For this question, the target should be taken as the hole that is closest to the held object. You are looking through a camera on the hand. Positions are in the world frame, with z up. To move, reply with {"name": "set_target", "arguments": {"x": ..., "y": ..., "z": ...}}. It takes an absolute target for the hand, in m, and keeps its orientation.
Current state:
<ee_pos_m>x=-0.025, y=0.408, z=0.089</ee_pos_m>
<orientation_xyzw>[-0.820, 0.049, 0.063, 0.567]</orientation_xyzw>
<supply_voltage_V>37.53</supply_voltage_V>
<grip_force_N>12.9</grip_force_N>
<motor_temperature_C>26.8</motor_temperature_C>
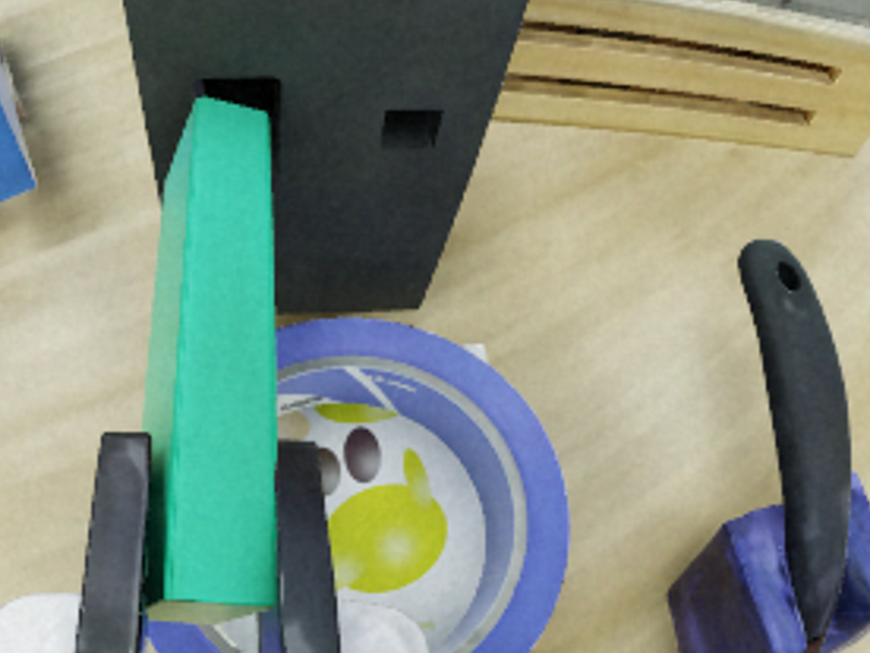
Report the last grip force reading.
12.9 N
